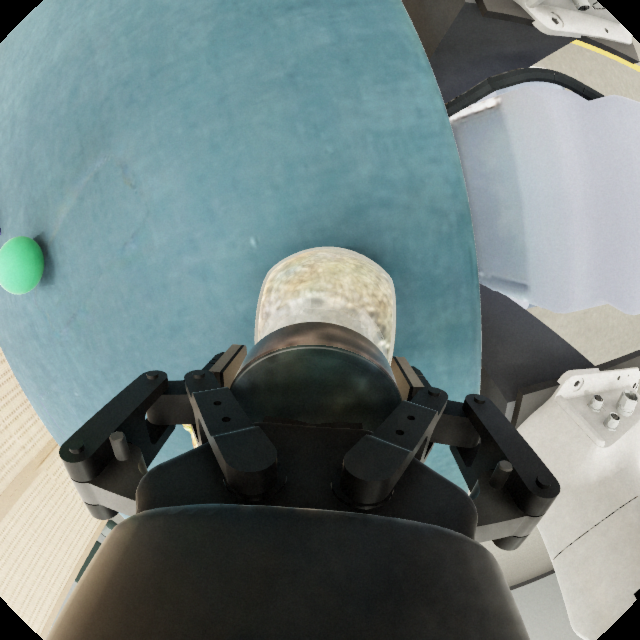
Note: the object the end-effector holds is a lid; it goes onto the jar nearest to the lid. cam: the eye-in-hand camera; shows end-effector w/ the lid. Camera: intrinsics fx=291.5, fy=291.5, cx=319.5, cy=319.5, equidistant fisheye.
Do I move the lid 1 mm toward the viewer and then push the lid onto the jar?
Not yet. Swing the lid's rear end 3° to the left and 4° away from the viewer, pivoting on its leading end. Then make that move, and slide it straight on.

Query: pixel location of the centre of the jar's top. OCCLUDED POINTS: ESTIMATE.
(316, 384)

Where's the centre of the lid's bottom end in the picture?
(315, 395)

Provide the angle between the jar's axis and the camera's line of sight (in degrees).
36

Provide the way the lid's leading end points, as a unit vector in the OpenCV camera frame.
[0.02, -0.33, 0.94]

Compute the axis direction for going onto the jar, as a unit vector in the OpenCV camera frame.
[0.09, -0.39, 0.92]

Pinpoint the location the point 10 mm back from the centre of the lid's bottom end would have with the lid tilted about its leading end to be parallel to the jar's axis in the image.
(313, 411)

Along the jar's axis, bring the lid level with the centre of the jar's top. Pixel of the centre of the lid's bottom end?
(317, 387)

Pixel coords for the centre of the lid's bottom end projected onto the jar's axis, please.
(315, 392)

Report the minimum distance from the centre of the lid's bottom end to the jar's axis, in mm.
1
